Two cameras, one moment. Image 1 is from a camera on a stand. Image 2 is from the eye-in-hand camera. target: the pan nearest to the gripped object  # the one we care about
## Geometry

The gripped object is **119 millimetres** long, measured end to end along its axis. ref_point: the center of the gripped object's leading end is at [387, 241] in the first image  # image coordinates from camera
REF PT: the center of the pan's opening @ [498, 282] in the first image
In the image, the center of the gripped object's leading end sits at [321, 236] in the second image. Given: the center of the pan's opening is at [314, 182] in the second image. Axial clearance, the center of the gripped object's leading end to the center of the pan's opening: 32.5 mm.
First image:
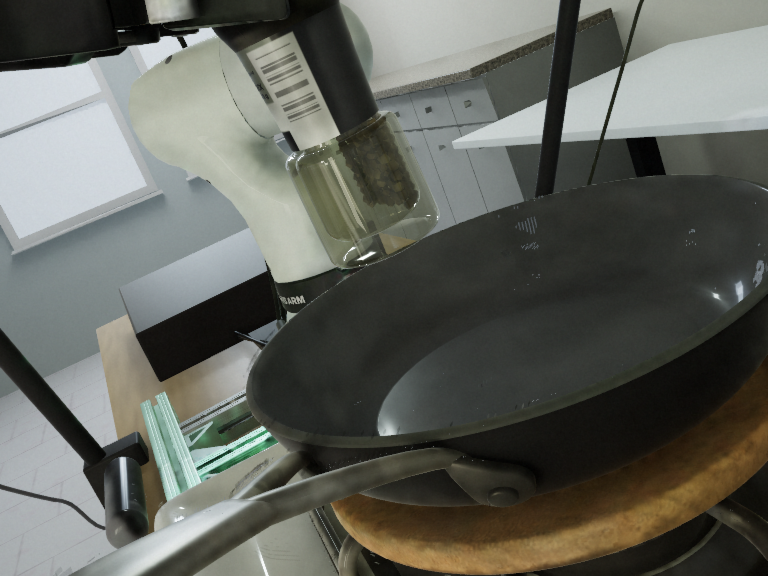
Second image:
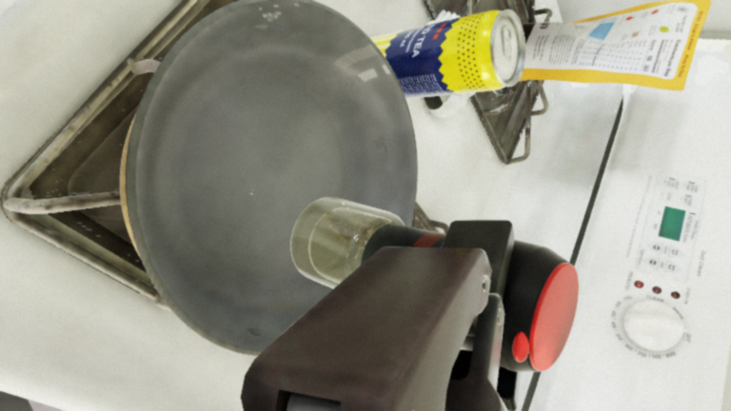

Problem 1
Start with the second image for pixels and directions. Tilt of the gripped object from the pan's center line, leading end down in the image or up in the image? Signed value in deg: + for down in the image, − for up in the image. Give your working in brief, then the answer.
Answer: Leading end at [321, 236]
50 mm back along its center line: [396, 262]
If it were straight, that would be at [398, 252]
The difference has a component of 10.4 px down in the image
At about 2.3 px/mm, that's 10.4 / 2.3 = 4.5 mm
Its back end leans asin(4.5 / 50) = 5° that way, so its leading end points up in the image
Answer: -5

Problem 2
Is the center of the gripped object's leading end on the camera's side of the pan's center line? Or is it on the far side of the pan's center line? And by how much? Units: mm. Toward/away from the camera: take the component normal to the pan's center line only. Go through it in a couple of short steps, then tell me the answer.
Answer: The second image: leading end at [321, 236], pan at [314, 182]
The first image: leading end at [387, 241], pan at [498, 282]
Let g be the gap along the axis, d the offset away from the second image's camera, and s the offset downward in the second image
s ≈ 29.1 mm
In the second image it looks 5.8 mm out along the axis: 0.65 g + 0.76 d - 0.06 s = 5.8
In the first image it looks 26.8 mm out along the axis: 0.94 g - 0.2 d - 0.26 s = 26.8
Solving: g = 32.7 mm, d = -18.1 mm
Answer: Camera's side, 18.1 mm
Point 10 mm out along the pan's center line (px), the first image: [489, 258]
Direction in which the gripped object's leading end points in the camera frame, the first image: [0.41, 0.84, 0.35]
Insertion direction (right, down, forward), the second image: [-0.73, -0.09, 0.68]
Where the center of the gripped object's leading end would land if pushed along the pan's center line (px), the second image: [283, 229]
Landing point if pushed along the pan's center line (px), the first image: [418, 320]

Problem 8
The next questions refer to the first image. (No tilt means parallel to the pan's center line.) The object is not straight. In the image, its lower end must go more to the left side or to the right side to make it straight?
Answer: left

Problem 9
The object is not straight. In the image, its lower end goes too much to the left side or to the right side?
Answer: right
